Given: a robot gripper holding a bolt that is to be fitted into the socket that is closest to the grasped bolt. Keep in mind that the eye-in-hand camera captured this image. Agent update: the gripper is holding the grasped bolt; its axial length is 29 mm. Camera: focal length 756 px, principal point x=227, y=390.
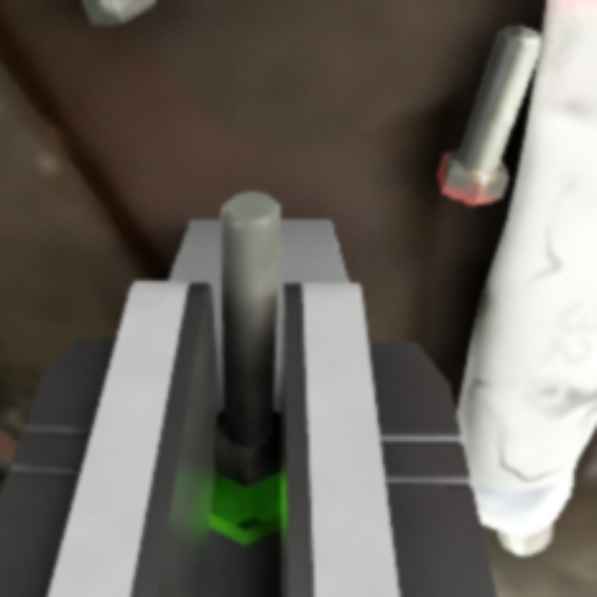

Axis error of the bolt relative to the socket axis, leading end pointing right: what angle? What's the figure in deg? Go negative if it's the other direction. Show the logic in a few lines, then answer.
Leading end at x=248, y=457
20 mm back along its center line: x=246, y=305
If it were straight, that would be at x=243, y=318
The difference has a component of 4.3 px right
At about 11.26 px/mm, that's 4.3 / 11.26 = 0.4 mm
Its back end leans asin(0.4 / 20) = 1° that way, so its leading end points left
Final answer: -1
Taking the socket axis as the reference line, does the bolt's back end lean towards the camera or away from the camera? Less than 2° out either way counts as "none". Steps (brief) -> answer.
Leading end at x=248, y=457
20 mm back along its center line: x=246, y=305
If it were straight, that would be at x=243, y=318
The difference has a component of 13.5 px away from the camera
At about 7.49 px/mm, that's 13.5 / 7.49 = 1.8 mm
Its back end leans asin(1.8 / 20) = 5° that way, so its leading end points towards the camera
Final answer: Away
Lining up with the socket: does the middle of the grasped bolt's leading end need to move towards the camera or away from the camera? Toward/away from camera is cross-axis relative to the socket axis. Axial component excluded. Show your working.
Leading end at x=248, y=457, socket at x=247, y=477
Gap along the axis ≈ 0.9 mm
Pushed straight in, it lands at x=248, y=462
Its miss has a component of 15.1 px away from the camera
Scale that way ≈ 7.51 px/mm
Offset = 15.1 / 7.51 = 2.0 mm
Final answer: Towards
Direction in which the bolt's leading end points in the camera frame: [0.03, 0.74, 0.67]
